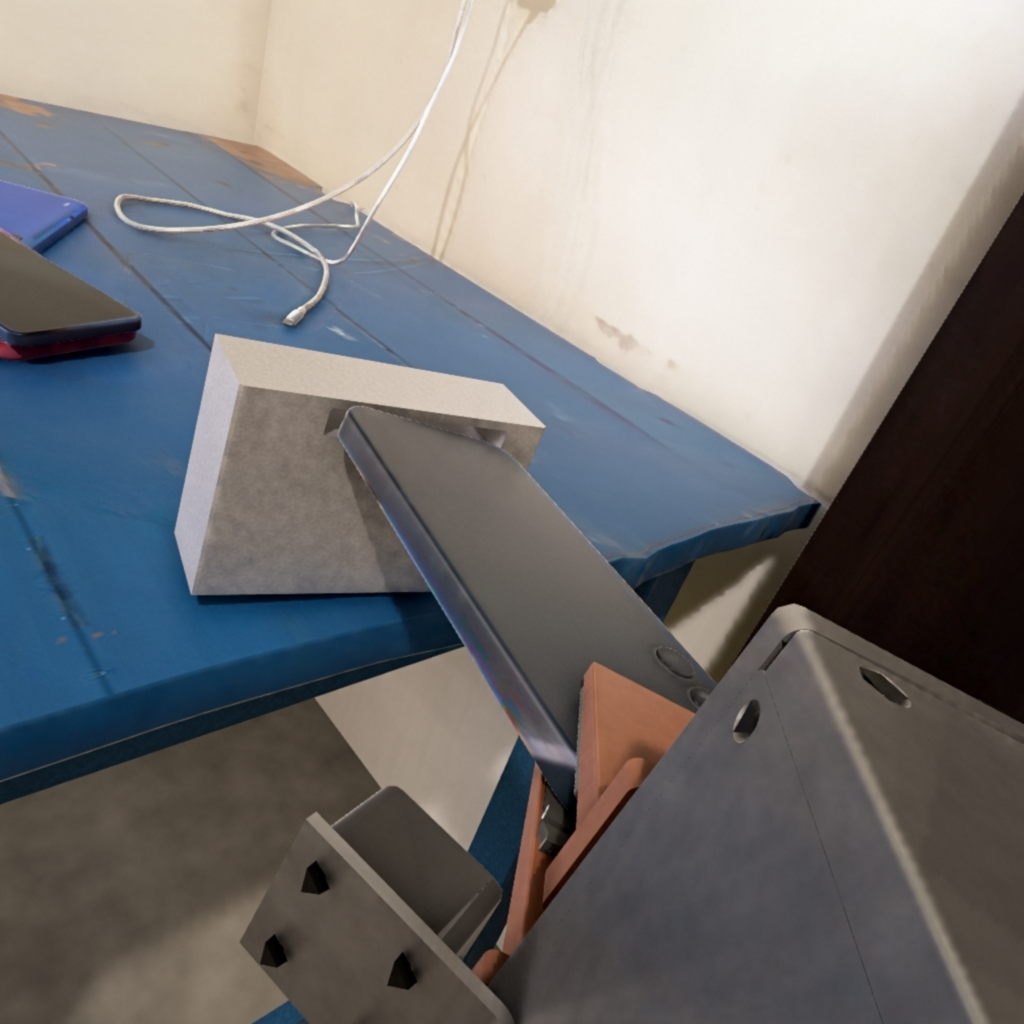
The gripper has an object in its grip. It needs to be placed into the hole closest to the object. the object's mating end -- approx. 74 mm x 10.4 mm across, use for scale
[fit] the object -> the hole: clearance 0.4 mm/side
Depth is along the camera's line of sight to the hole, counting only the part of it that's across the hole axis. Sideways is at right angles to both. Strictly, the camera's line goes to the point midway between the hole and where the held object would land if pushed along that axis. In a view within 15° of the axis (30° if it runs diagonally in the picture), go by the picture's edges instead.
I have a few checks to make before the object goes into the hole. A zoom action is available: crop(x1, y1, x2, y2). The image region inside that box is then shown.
crop(290, 390, 690, 790)
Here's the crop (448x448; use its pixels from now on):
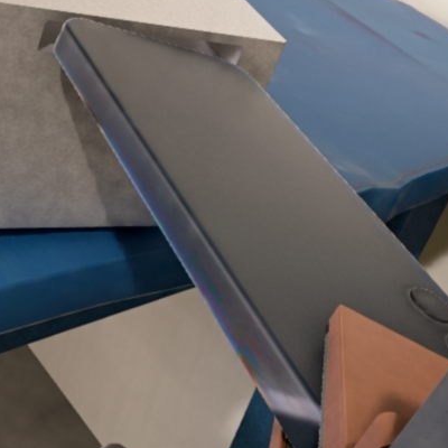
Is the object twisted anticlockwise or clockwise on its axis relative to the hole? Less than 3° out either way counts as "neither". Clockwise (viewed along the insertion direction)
clockwise
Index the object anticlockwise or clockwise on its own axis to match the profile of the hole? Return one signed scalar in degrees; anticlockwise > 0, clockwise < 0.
8
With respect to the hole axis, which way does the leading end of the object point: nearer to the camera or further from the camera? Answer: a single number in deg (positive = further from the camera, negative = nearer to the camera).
0
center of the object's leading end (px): (149, 51)
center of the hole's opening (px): (147, 48)
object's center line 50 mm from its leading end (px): (213, 134)
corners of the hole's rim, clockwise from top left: (45, 19), (243, 46), (232, 72), (36, 50)
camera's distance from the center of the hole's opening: 29.3 cm
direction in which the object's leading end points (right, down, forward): [-0.46, -0.56, 0.69]
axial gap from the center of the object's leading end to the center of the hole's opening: 2.5 mm
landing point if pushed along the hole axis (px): (146, 47)
